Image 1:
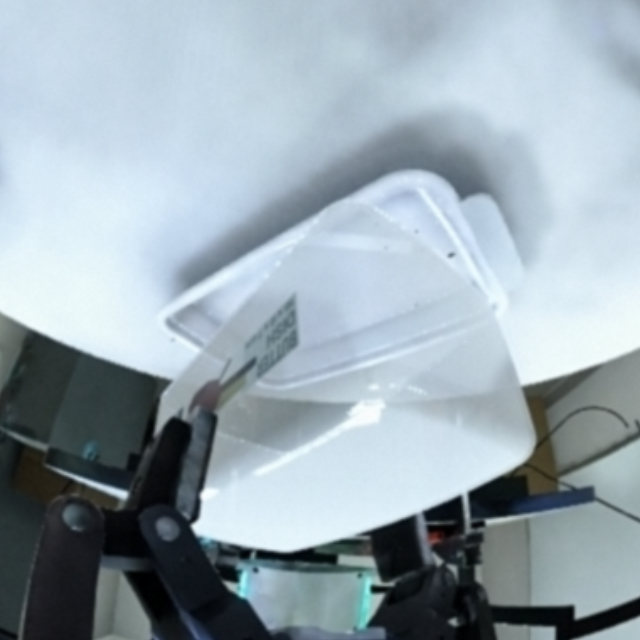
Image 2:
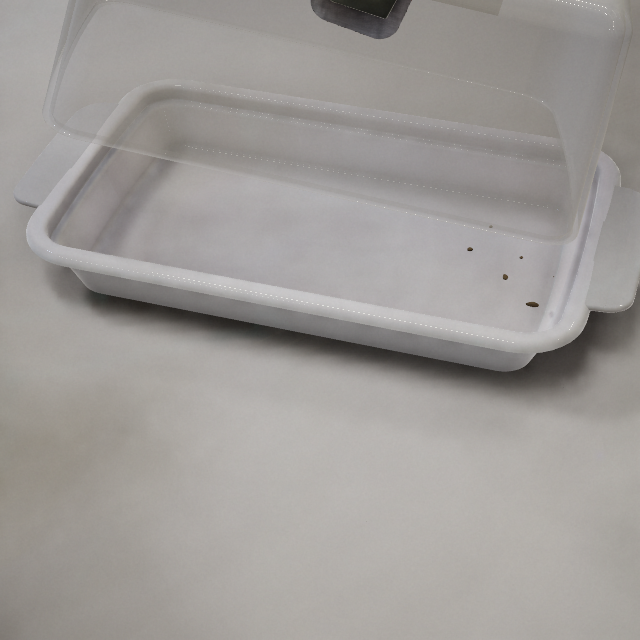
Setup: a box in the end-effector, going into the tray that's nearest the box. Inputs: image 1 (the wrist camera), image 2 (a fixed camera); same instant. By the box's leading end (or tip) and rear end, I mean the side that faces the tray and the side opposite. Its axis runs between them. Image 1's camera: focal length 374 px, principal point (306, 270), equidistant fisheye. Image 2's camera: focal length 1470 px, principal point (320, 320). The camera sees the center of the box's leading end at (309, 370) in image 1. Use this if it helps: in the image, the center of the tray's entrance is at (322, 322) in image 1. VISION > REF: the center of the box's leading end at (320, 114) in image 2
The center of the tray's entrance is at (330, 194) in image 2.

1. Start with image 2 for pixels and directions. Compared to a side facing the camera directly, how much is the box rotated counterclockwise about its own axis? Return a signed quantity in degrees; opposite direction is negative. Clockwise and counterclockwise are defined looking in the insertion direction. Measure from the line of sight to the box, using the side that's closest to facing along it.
4
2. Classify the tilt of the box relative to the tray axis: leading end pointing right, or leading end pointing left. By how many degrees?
13° left
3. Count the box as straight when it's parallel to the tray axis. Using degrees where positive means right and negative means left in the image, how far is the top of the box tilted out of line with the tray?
13°
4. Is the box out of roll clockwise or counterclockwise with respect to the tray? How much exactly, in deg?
13° counterclockwise
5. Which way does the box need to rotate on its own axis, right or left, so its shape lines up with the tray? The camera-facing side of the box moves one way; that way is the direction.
left
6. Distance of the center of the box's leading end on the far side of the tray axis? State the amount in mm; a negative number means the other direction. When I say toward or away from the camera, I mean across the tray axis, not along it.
3.3
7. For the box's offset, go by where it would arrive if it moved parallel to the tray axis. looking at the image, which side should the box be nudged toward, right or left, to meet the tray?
right
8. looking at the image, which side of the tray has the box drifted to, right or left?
left
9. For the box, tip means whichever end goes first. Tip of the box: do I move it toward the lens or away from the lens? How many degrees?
Away from the lens, 4°
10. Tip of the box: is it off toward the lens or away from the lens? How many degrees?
Toward the lens, 4°
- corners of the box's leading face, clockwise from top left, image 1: (351, 178), (506, 310), (288, 457), (153, 404)
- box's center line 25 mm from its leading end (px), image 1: (310, 420)
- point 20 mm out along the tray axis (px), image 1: (320, 360)
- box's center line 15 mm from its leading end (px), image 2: (332, 67)
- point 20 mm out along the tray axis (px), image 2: (331, 135)
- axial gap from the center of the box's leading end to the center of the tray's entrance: 24.8 mm
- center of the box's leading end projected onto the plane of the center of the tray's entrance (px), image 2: (320, 187)
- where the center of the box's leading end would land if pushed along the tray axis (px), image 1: (312, 322)
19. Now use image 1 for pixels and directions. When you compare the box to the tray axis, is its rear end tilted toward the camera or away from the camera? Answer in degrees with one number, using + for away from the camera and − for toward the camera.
-13
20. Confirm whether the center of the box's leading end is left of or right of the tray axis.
left
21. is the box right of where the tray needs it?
no
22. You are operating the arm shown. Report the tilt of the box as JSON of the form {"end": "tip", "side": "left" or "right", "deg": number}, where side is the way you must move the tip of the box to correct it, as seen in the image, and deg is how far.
{"end": "tip", "side": "right", "deg": 4}
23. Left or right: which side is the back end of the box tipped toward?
Right
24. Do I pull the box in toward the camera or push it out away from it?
Pull it in toward the camera, 0.6 mm.
